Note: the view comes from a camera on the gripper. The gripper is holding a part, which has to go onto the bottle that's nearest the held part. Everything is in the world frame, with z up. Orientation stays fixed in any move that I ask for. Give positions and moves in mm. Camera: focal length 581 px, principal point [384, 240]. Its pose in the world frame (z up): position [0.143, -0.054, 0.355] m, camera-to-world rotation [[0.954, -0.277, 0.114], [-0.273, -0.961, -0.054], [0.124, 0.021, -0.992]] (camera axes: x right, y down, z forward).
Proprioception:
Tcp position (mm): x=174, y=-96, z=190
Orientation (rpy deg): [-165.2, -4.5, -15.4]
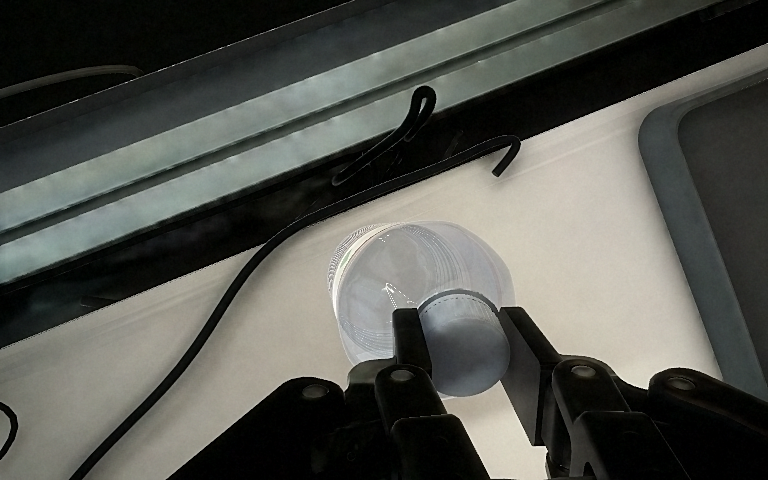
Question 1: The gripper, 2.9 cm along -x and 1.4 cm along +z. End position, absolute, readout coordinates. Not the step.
x=145, y=-96, z=204
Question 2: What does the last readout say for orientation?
[-165.2, -4.5, -15.4]
